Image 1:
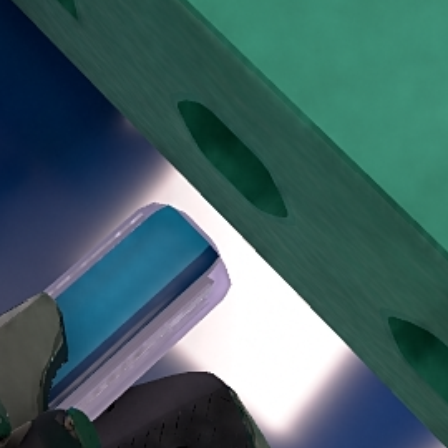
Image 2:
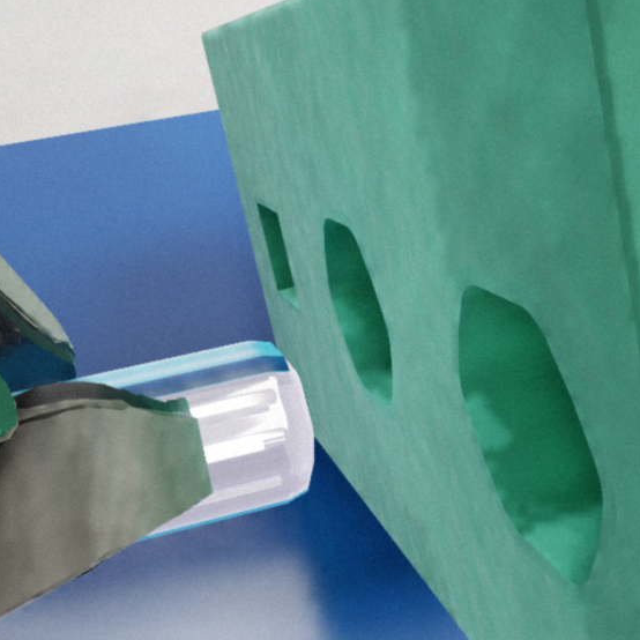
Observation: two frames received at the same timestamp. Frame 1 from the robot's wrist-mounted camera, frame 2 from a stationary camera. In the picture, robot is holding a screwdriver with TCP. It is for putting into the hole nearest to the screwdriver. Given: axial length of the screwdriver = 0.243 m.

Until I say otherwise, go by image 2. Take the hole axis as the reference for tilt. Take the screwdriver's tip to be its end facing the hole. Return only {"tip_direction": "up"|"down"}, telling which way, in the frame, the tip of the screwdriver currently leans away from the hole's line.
{"tip_direction": "down"}
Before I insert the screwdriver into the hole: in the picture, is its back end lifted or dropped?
Lifted
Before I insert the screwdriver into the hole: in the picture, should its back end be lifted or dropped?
Dropped
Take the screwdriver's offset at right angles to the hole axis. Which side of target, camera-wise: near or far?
Near.
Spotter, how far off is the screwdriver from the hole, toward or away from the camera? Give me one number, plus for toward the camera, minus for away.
+0.9 mm
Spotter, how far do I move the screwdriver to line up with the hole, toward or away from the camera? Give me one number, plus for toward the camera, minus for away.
-0.9 mm
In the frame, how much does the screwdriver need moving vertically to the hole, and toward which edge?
11.6 mm, toward the top edge
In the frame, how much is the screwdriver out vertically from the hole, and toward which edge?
11.6 mm, toward the bottom edge
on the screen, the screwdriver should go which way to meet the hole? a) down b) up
b
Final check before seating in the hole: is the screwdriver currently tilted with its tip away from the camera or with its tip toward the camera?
It is tilted with its tip 2° away from the camera.
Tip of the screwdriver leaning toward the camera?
No
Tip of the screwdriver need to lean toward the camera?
Yes
